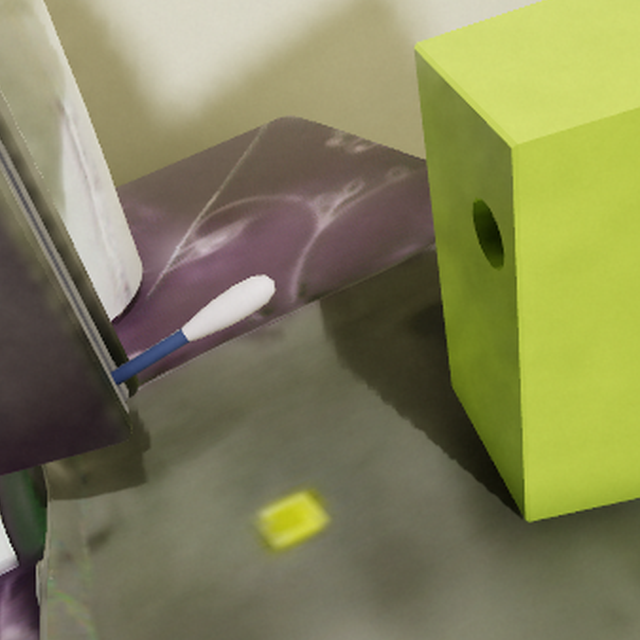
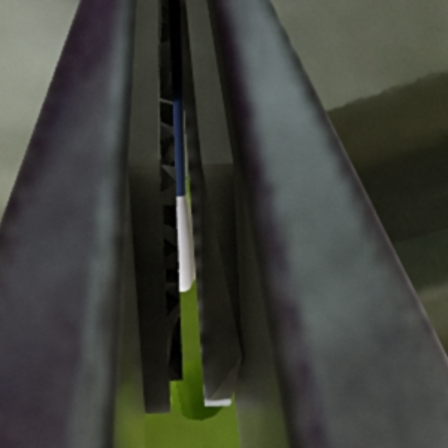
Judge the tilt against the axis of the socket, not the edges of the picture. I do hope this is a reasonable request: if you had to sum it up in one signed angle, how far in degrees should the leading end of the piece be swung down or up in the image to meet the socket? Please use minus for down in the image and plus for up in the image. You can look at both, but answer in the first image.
-15°

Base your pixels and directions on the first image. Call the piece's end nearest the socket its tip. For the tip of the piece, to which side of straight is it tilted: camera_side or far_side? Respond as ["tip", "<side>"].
["tip", "camera_side"]

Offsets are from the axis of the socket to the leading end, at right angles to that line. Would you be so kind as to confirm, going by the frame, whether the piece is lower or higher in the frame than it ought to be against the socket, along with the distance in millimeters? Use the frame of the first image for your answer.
Higher, 1.9 mm

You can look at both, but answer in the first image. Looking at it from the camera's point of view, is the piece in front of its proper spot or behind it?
front

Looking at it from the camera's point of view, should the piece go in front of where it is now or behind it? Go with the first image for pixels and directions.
behind
